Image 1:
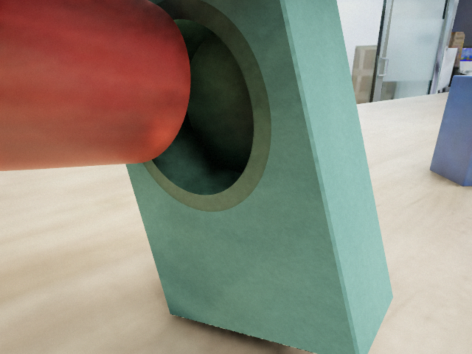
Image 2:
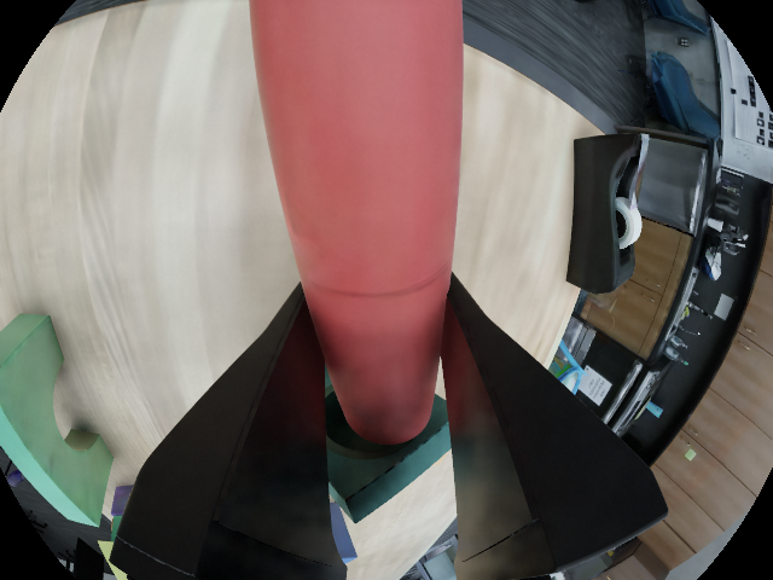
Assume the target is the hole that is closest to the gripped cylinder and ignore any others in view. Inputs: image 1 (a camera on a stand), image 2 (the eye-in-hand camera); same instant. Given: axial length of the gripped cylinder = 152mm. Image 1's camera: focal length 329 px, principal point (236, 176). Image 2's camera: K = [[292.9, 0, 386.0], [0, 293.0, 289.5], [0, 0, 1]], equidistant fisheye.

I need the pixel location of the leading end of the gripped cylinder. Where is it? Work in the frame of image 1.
(132, 84)

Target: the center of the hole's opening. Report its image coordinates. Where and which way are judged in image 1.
(184, 112)

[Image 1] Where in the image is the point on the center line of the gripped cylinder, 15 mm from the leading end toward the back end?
(75, 71)

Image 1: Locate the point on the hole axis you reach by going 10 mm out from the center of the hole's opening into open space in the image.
(153, 117)

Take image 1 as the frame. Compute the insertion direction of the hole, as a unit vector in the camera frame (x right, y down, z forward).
[0.60, -0.26, 0.75]

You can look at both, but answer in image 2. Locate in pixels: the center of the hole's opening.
(364, 412)

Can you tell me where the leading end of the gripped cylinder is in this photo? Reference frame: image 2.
(387, 405)

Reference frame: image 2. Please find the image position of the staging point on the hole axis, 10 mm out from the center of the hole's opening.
(362, 398)

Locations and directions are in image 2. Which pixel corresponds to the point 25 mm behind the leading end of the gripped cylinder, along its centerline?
(384, 374)

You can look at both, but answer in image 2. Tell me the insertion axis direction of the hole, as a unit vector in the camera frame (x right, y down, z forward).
[0.05, 0.90, 0.44]

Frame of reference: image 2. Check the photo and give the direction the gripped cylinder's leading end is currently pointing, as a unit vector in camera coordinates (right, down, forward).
[0.04, 0.77, 0.64]

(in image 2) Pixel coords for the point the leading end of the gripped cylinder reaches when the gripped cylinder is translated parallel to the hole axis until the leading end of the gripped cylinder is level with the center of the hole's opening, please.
(387, 417)

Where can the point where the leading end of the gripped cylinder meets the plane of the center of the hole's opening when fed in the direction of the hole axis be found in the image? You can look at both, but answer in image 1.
(159, 82)

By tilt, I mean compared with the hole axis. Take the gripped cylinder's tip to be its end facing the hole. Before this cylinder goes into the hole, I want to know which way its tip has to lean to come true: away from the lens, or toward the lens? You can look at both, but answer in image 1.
Toward the lens

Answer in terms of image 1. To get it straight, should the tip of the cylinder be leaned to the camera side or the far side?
Lean it 7° to the camera side.

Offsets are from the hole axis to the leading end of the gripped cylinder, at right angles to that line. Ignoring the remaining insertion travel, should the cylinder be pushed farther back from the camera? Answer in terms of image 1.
No.

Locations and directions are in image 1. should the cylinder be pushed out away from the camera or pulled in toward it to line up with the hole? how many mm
pulled in toward the camera, 7.8 mm

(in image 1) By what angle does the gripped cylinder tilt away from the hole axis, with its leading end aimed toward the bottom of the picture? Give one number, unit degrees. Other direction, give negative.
12

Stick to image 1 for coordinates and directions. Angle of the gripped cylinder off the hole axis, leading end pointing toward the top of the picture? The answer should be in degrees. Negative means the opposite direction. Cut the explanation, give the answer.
-12

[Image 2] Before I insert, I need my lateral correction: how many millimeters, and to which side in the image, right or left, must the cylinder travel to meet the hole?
10.5 mm, left

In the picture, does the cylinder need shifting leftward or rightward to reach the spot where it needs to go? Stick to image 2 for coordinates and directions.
It needs shifting leftward.

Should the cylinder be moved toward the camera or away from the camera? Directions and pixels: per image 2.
away from the camera

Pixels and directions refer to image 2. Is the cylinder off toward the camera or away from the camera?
toward the camera
